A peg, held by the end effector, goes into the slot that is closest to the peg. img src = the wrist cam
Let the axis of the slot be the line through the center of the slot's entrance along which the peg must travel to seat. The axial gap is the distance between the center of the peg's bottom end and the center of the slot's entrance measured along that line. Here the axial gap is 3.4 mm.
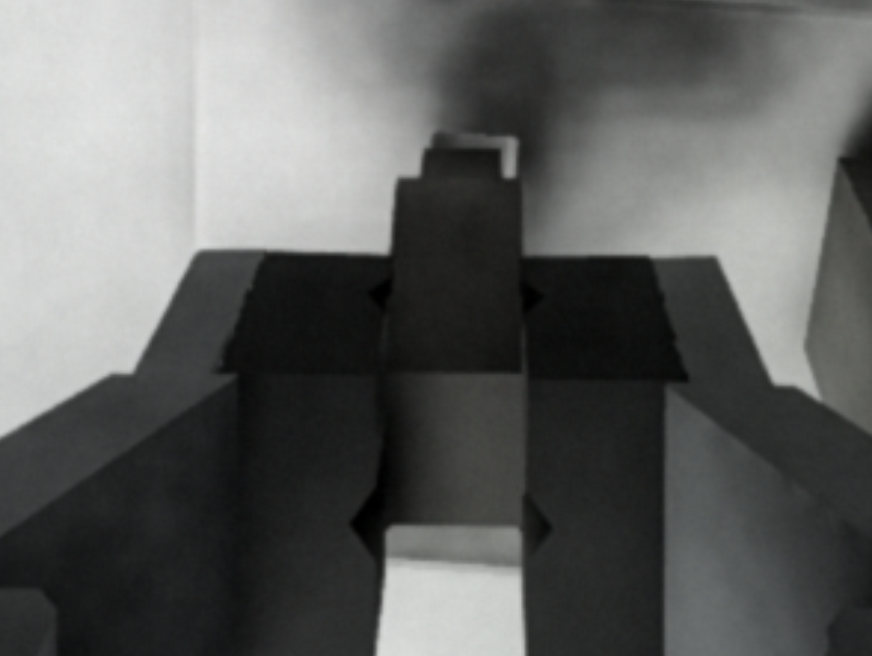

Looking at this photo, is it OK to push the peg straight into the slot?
Not yet. Swing the peg's back end 16 degrees farther from the camera, pivoting on its leading end. Roll it 4 degrees clockwise, as seen from its back end. Then slide it straight in.
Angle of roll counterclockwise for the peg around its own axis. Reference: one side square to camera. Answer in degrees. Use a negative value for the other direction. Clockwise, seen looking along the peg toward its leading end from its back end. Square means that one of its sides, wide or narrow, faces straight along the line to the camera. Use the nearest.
3
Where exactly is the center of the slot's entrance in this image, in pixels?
[467, 227]
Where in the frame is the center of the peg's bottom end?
[462, 253]
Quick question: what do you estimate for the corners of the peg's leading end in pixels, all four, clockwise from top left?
[423, 147], [501, 148], [501, 360], [424, 359]
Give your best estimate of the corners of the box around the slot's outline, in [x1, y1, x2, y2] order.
[420, 132, 518, 318]
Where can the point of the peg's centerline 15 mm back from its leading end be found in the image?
[457, 353]
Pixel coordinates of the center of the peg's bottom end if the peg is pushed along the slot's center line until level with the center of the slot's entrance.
[463, 225]
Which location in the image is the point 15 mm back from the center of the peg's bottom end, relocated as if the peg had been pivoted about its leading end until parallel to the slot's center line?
[457, 405]
